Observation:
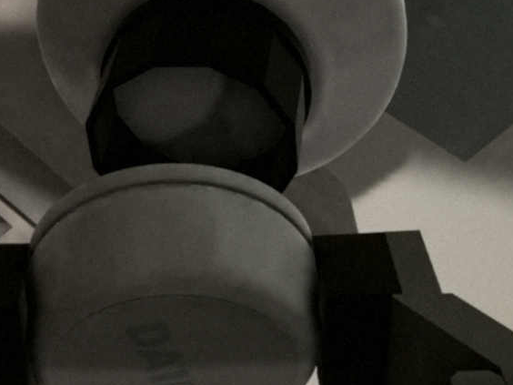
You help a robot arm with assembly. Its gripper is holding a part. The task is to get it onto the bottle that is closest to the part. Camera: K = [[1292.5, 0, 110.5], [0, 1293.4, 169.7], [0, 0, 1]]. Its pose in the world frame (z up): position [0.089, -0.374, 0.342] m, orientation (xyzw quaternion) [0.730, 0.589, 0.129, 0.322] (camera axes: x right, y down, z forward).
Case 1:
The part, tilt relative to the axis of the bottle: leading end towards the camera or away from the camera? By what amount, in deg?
Towards, 6°

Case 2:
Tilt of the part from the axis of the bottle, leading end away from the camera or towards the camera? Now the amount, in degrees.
Towards, 6°

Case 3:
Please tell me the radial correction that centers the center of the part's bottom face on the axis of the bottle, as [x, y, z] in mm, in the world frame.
[2.3, -1.9, 0.0]

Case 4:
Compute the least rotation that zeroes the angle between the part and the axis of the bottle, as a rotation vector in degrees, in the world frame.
[8, -10, 0]

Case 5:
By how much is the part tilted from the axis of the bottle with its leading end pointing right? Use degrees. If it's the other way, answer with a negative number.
-12

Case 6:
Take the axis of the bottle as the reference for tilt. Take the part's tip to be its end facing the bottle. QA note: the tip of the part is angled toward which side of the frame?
Left

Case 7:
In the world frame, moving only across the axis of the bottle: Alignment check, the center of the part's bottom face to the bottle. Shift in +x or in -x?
+x

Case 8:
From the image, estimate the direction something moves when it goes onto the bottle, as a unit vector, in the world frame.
[0.00, 0.00, -1.00]

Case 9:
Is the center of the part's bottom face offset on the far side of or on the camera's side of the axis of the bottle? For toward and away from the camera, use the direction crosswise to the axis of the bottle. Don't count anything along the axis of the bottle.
Camera's side

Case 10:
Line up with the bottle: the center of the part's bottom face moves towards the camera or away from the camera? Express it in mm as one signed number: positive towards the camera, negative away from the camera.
-3

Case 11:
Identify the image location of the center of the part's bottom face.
(170, 258)

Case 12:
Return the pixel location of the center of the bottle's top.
(191, 147)

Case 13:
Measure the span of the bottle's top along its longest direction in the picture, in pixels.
212 px

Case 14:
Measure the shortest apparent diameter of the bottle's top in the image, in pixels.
165 px

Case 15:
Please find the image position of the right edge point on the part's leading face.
(310, 269)

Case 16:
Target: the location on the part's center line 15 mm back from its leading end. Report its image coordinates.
(173, 346)

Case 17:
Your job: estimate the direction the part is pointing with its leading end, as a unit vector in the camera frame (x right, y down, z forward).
[0.00, -0.73, 0.68]

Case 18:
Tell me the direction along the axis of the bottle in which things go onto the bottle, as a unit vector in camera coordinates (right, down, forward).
[0.19, -0.62, 0.76]

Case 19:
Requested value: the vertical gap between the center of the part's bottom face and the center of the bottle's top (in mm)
29 mm

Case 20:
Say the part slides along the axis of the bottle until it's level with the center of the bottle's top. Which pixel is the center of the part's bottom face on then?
(199, 134)
